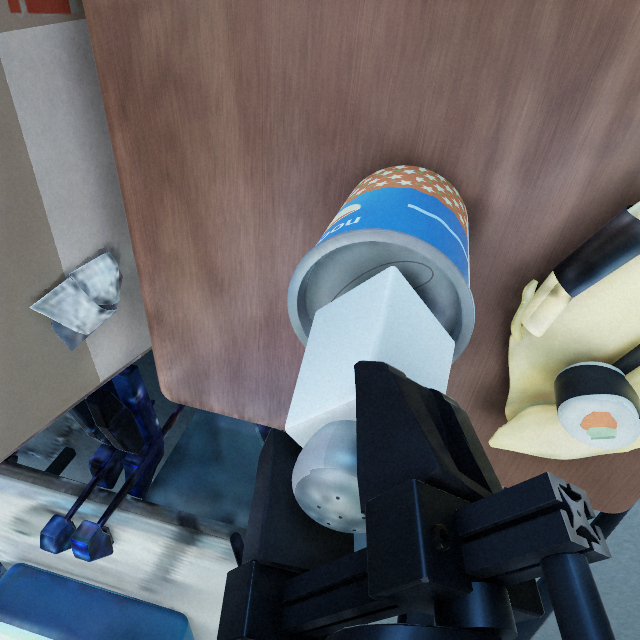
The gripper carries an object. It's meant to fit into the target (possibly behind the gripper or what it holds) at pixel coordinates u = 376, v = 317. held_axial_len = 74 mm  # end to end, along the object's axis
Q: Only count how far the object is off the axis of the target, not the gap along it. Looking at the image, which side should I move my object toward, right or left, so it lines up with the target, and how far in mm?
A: Left, 3.5 mm

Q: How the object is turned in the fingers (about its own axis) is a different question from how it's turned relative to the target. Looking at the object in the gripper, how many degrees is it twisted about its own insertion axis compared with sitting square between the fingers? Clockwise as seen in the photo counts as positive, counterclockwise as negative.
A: 11°
